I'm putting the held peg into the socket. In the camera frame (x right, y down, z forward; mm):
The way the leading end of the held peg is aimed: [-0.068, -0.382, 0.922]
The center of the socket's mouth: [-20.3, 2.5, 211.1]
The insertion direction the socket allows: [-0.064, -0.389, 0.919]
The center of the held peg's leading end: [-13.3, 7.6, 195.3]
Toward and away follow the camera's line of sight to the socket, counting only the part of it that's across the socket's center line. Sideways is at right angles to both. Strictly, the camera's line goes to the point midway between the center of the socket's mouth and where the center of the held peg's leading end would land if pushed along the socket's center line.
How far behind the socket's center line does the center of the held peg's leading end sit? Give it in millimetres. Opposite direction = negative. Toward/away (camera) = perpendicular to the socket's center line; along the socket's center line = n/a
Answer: -1.8
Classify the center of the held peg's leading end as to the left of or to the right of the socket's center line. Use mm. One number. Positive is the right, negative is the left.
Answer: +5.8
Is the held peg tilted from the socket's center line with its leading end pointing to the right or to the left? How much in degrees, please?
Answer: 0 degrees
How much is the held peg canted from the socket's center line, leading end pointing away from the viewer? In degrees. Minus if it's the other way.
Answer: 0
